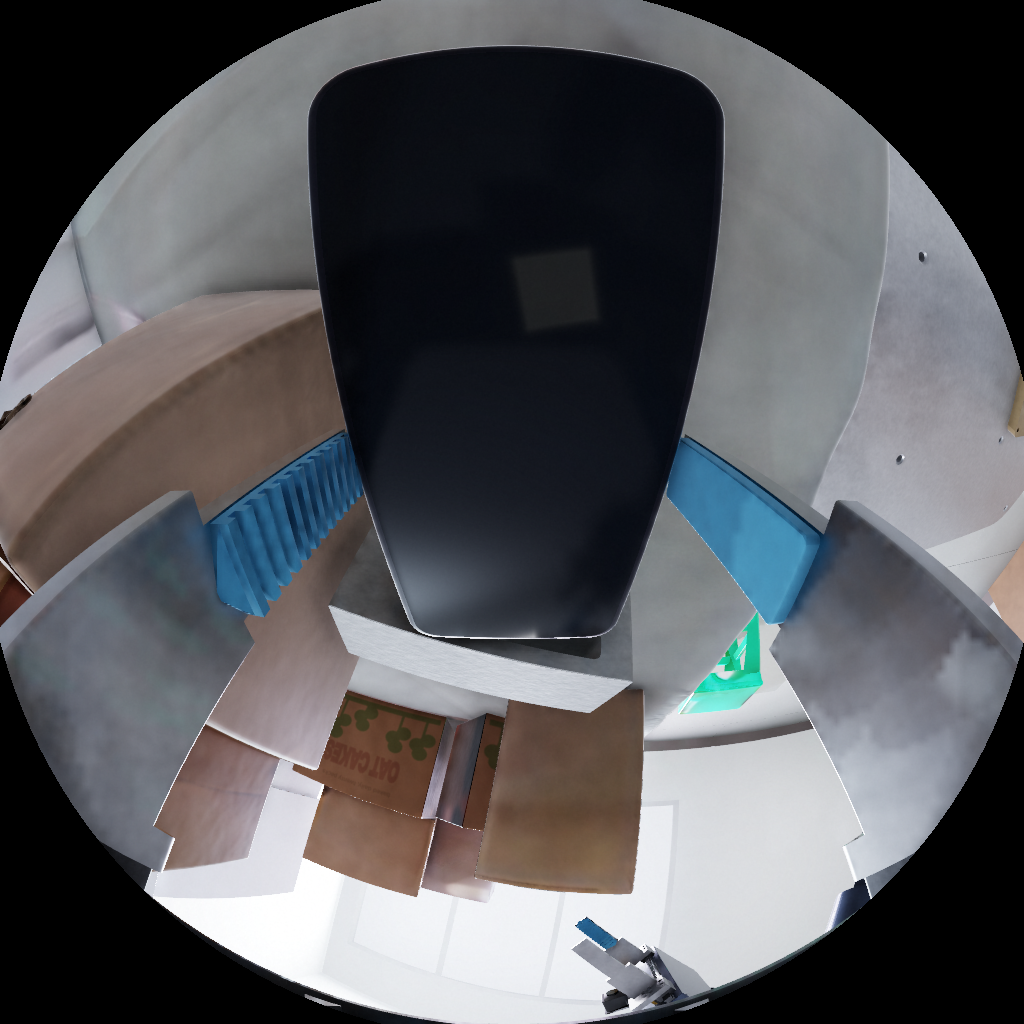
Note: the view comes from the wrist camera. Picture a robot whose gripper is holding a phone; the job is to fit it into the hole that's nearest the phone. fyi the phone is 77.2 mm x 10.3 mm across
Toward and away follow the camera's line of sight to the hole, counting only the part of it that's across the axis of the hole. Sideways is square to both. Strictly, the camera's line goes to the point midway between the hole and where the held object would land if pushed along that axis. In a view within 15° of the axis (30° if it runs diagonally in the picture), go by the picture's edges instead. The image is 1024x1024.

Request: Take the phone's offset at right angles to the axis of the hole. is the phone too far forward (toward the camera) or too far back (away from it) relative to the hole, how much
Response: too far forward, 4.7 mm
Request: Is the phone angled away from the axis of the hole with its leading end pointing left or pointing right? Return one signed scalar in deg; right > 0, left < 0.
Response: 12
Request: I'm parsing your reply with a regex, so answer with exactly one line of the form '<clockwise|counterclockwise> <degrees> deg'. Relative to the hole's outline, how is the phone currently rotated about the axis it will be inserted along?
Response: counterclockwise 9 deg
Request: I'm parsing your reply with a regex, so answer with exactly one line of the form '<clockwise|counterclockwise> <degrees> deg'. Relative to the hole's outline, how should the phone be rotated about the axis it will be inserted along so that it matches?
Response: clockwise 9 deg
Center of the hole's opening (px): (510, 627)
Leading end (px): (513, 629)
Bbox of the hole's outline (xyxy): [411, 589, 601, 660]
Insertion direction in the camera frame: [-0.20, 0.70, 0.68]
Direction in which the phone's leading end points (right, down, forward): [0.00, 0.76, 0.65]
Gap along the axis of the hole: 7.4 mm
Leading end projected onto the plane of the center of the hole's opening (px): (509, 638)
